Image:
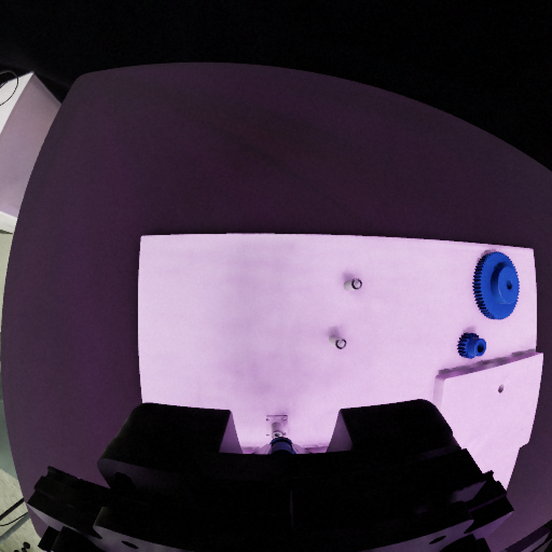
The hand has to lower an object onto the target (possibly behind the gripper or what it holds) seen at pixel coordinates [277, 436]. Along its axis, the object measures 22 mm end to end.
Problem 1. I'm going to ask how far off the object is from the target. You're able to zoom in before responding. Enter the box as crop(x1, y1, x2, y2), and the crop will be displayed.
crop(220, 390, 330, 500)
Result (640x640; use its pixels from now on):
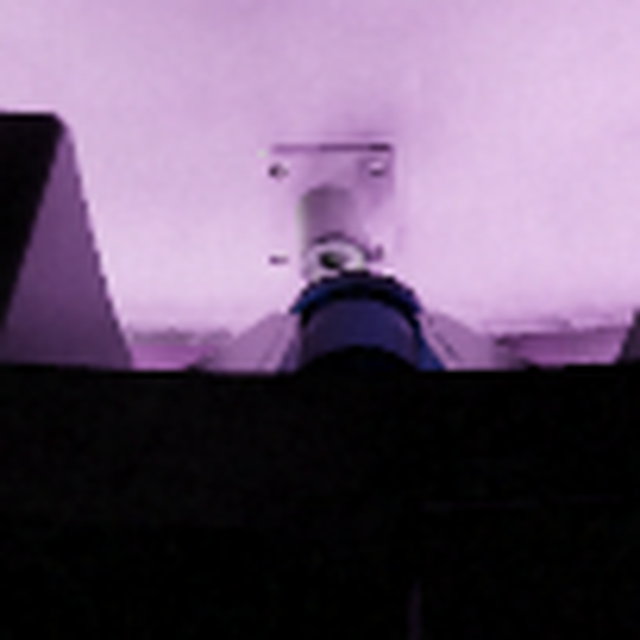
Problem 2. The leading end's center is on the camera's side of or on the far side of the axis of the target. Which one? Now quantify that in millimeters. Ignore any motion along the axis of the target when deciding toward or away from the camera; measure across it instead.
Camera's side, 6.4 mm
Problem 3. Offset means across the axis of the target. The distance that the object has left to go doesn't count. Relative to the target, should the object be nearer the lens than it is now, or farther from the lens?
Farther
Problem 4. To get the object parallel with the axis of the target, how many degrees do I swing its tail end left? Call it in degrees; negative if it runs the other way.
-4
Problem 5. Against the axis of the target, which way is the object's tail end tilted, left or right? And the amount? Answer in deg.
Left, 4°
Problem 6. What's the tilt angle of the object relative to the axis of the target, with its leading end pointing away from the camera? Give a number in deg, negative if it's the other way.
-2
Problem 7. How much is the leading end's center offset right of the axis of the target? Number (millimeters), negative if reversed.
+1.4
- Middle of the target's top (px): (335, 266)
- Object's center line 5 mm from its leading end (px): (357, 350)
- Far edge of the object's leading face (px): (365, 380)
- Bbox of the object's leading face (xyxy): [286, 267, 427, 380]
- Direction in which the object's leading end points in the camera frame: [0.01, 0.06, 1.00]
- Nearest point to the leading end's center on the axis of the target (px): (351, 378)
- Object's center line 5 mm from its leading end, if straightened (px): (360, 348)
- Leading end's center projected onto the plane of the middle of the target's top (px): (340, 218)
